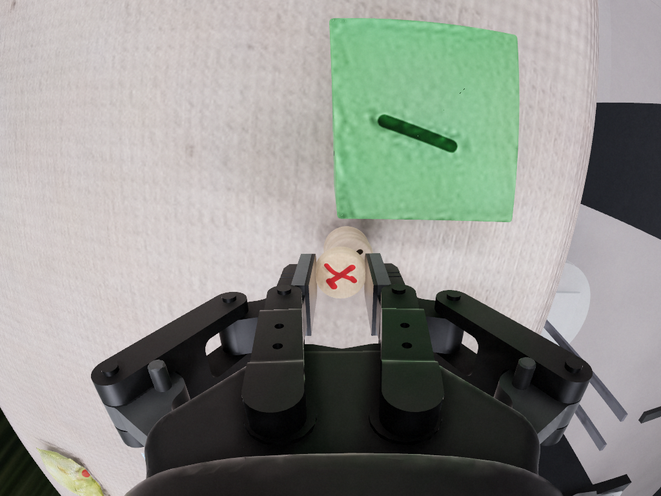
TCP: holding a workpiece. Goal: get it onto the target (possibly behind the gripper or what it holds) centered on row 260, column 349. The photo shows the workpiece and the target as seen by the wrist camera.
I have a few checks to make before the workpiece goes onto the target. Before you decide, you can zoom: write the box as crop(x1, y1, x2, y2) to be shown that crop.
crop(300, 180, 420, 300)
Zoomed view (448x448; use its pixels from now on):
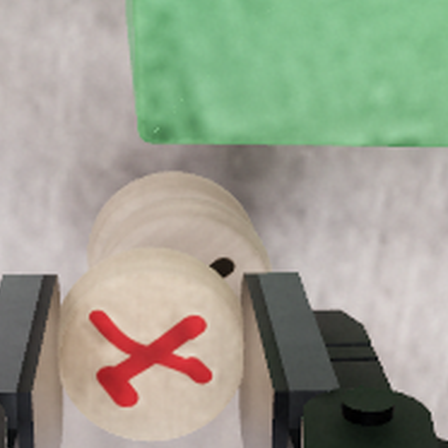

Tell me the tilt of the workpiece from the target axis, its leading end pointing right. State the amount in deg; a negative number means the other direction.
0

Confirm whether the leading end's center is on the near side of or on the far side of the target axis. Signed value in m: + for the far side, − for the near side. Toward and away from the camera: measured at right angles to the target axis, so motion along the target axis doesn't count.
0.0015

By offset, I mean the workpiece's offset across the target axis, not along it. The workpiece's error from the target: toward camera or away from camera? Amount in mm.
Away from camera, 1.5 mm.
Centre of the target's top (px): (184, 299)
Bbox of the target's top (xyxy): [97, 216, 271, 378]
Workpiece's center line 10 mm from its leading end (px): (151, 360)
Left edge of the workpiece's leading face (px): (60, 333)
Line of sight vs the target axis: 22°
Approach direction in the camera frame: [0.02, -0.34, 0.94]
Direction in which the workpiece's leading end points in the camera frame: [0.02, -0.33, 0.94]
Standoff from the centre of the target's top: 0.0059 m
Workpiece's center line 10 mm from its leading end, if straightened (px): (151, 361)
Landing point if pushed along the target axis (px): (150, 311)
